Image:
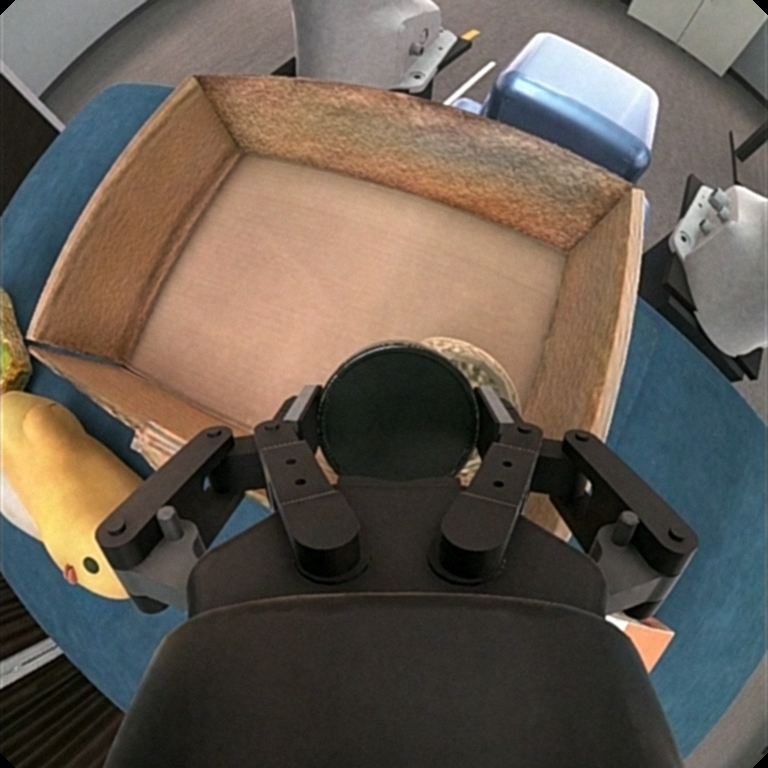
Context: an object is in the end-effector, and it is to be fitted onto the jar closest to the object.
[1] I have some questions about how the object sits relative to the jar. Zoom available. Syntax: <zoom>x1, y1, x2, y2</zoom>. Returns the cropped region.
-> <zoom>170, 270, 560, 660</zoom>
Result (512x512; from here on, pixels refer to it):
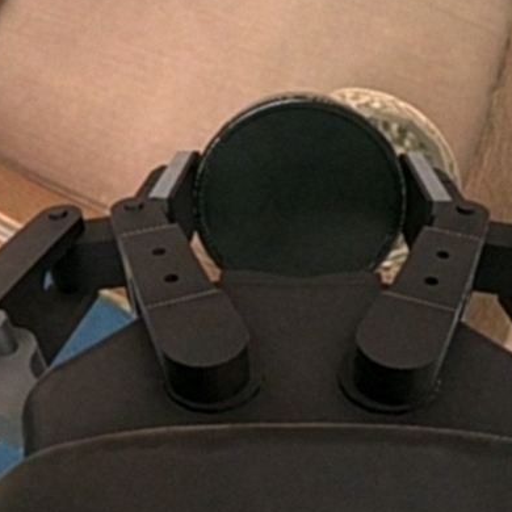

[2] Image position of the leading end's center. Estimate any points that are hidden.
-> (298, 191)

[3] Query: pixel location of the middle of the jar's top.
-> (378, 184)

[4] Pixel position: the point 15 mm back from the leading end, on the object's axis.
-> (299, 205)

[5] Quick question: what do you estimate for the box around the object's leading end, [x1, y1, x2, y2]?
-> [200, 92, 396, 279]

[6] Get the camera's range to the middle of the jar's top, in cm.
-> 18.0 cm

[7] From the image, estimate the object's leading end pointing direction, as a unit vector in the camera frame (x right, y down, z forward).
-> [0.02, -0.21, 0.98]

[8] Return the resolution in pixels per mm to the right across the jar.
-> 2.6

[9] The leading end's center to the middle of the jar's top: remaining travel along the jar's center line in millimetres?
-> Hard to tell when looking along the axis: probably 14 to 32 mm. A side view would settle it.

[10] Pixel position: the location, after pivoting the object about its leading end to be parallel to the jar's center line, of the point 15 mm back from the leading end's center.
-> (299, 188)

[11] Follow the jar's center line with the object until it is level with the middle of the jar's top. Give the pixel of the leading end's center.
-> (298, 193)

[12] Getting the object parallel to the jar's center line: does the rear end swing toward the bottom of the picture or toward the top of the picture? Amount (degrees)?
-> up, 19 degrees

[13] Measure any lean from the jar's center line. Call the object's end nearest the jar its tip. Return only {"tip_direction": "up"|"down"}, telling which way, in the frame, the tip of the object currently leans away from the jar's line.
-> {"tip_direction": "up"}

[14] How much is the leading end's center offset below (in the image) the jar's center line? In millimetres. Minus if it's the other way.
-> 3

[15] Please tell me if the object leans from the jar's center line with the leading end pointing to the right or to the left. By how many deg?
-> 0 degrees

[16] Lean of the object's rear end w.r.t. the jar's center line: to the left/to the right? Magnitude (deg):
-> 0 degrees
